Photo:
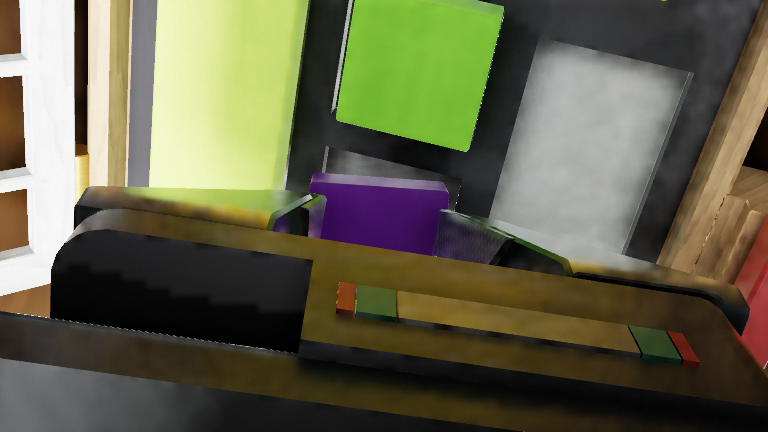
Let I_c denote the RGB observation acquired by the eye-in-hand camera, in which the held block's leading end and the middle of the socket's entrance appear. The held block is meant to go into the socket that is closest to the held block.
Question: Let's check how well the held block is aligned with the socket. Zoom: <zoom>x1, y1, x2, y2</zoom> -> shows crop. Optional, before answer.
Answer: <zoom>220, 40, 510, 330</zoom>
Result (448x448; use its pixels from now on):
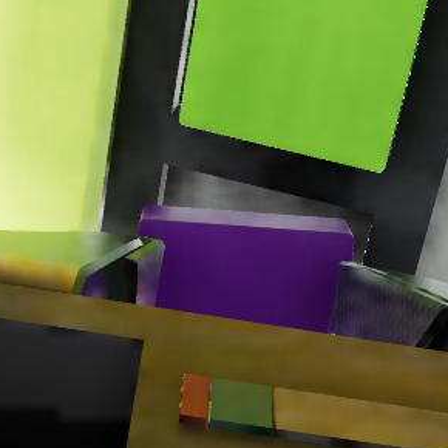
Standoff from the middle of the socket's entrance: 8.8 mm
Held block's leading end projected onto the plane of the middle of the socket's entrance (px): (249, 278)
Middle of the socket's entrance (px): (249, 281)
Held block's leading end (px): (237, 309)
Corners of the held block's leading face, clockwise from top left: (143, 203), (346, 218), (327, 410), (131, 397)
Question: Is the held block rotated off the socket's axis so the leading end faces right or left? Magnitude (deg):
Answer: Left, 6 degrees
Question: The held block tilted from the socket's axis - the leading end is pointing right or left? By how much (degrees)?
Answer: Left, 6 degrees
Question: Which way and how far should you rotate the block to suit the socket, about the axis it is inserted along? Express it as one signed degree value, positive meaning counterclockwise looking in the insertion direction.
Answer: -7°
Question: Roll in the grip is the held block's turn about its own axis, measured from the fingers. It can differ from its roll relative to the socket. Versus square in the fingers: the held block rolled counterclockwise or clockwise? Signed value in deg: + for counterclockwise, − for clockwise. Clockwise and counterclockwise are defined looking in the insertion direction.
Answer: 5
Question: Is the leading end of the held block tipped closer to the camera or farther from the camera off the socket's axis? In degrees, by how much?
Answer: Farther, 18 degrees
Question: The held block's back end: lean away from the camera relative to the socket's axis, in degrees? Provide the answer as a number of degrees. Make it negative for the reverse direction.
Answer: -18
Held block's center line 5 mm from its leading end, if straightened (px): (230, 327)
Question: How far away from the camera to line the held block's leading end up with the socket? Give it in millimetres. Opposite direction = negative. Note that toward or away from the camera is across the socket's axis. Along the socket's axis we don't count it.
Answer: 0.4
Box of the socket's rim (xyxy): [134, 162, 375, 391]
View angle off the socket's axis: 31 degrees
